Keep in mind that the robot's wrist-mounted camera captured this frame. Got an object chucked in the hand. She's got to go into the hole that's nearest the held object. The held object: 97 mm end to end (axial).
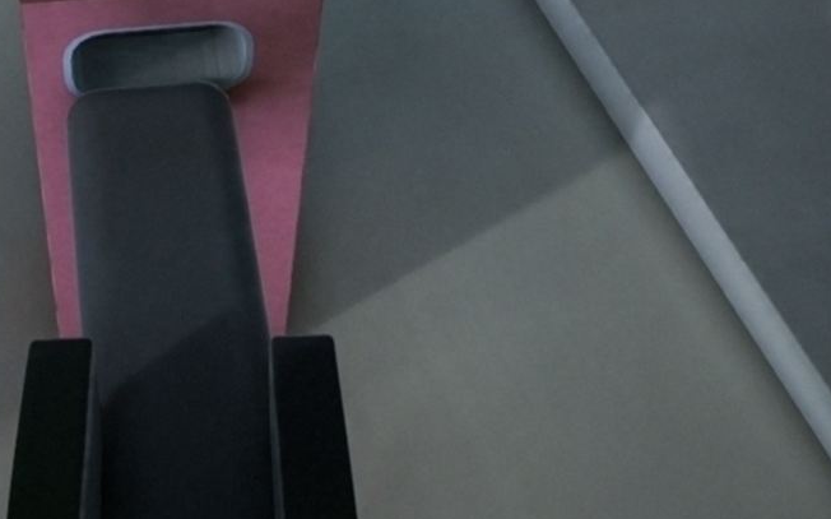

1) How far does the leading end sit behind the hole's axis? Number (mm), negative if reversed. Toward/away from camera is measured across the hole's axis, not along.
7
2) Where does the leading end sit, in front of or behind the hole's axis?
behind
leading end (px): (146, 100)
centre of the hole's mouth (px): (159, 62)
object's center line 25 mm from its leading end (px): (164, 246)
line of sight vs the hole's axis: 51°
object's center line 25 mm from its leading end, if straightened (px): (164, 247)
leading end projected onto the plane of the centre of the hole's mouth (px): (146, 94)
